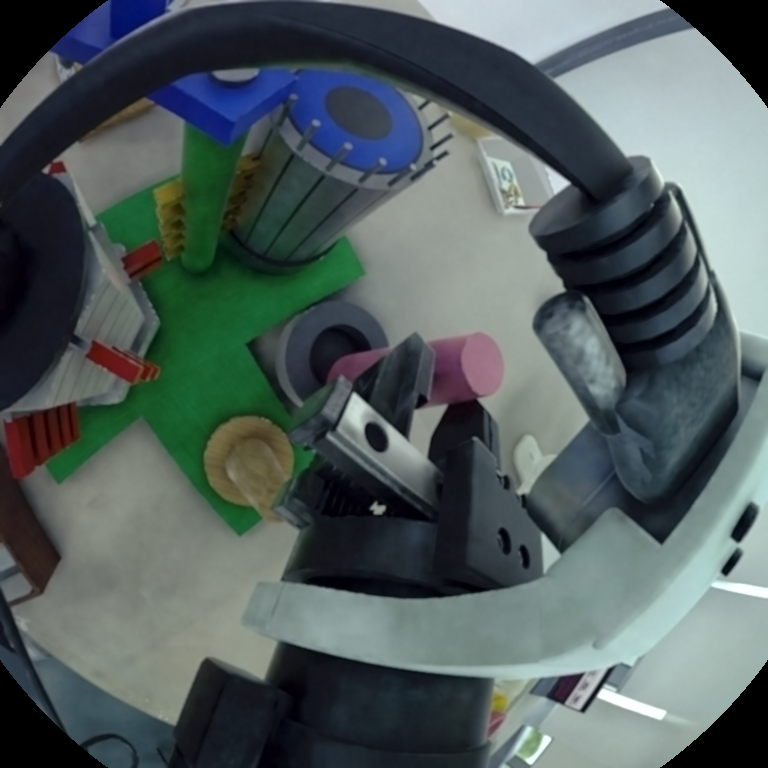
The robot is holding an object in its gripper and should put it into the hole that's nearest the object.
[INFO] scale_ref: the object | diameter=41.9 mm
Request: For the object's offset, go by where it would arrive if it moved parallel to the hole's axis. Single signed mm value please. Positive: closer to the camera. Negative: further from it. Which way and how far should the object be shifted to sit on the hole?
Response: 7.1

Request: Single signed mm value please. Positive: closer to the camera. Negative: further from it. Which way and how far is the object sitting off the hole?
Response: -7.1

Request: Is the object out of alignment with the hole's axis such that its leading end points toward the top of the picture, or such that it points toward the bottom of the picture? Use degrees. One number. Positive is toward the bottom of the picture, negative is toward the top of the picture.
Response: 7

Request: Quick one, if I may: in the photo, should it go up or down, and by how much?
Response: Up, 17.8 mm

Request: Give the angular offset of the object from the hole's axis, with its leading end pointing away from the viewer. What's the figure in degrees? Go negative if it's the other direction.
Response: 1

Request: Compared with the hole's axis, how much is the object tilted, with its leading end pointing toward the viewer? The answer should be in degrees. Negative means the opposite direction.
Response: -1

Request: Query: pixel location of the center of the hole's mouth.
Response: [342, 359]

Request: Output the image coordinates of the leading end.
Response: [357, 387]

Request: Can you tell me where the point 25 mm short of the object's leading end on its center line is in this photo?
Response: [377, 383]

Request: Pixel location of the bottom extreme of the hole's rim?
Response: [342, 394]

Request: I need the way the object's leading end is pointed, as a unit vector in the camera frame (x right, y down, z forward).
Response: [-0.52, 0.09, 0.85]

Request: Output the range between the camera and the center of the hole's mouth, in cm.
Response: 20.9 cm

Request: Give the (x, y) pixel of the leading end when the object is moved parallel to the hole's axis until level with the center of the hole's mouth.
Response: [352, 386]

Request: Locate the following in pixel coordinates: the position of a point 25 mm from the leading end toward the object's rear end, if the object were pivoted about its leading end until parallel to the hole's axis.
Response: [378, 389]
